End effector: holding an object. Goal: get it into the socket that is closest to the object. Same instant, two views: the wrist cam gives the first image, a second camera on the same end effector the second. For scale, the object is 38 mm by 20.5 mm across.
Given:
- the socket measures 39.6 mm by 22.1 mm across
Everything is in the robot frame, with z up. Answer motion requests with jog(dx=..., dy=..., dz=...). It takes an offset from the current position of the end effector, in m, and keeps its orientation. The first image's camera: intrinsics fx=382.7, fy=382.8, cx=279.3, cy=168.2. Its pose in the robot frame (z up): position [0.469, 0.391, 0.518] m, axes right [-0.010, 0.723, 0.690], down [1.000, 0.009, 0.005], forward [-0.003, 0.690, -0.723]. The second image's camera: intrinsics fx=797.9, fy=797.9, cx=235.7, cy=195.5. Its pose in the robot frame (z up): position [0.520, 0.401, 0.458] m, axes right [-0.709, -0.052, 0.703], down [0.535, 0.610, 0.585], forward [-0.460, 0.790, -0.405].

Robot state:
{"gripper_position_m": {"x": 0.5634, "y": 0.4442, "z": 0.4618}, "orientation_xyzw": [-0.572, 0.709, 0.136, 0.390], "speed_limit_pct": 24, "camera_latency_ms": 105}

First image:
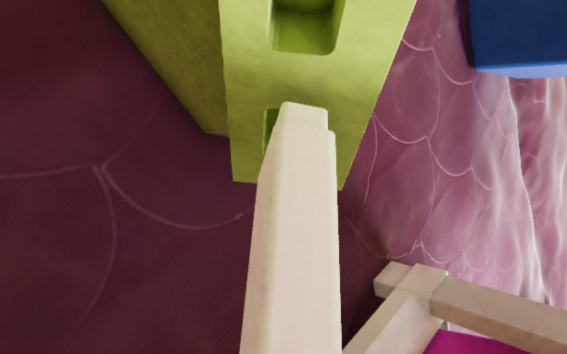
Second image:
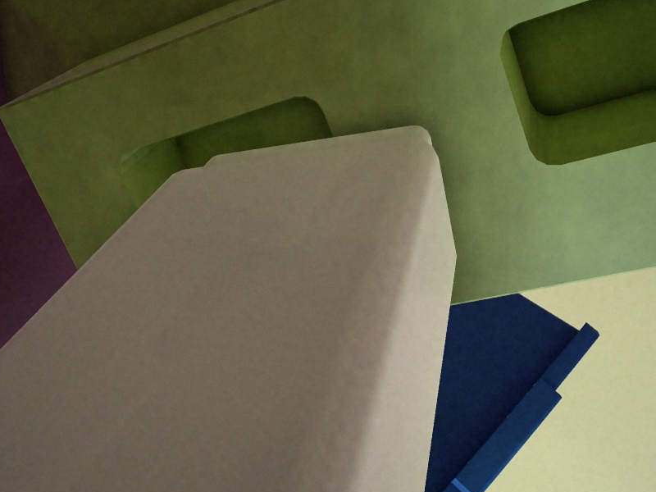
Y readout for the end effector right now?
0.4442

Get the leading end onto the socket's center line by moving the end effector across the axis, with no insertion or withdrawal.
jog(dx=0.0104, dy=0.0095, dz=-0.0134)

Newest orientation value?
[-0.572, 0.709, 0.136, 0.390]
